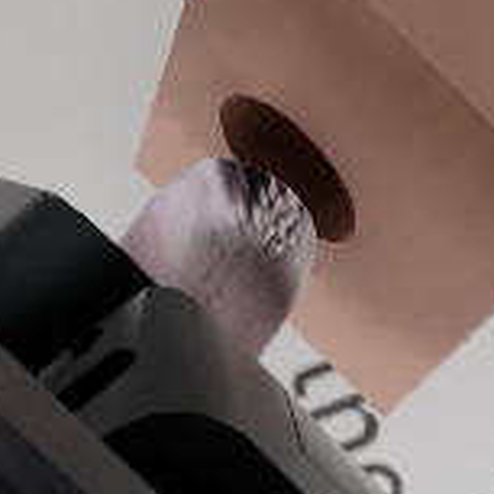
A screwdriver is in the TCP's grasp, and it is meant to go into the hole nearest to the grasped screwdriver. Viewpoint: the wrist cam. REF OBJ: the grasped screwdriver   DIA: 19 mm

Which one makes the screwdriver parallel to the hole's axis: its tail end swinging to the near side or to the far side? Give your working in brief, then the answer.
If it were straight, the screwdriver would be seen about 68° from end-on
It's seen about 57° from end-on
Its tail end leans 68 - 57 = 11° to the near side, so its leading end points to the far side
So: Far side

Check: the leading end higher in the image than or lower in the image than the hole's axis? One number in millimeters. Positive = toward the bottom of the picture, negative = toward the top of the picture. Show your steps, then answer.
Leading end at (258, 200), hole at (286, 170)
Gap along the axis ≈ 5.0 mm
Pushed straight in, it lands at (289, 173)
Its miss has a component of 4.4 px toward the bottom of the picture
Scale that way ≈ 9.12 px/mm
Offset = 4.4 / 9.12 = 0.5 mm
So: +0.5

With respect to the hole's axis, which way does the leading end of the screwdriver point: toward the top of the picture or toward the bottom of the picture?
Up

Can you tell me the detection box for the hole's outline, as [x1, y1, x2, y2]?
[219, 95, 355, 242]

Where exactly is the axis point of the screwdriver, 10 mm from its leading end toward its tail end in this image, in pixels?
(213, 266)

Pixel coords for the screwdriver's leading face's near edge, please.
(287, 171)

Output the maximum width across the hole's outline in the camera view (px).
186 px

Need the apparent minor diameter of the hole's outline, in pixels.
74 px

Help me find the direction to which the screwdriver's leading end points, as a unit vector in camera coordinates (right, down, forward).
[0.46, -0.71, 0.54]

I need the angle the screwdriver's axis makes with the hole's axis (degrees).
16°
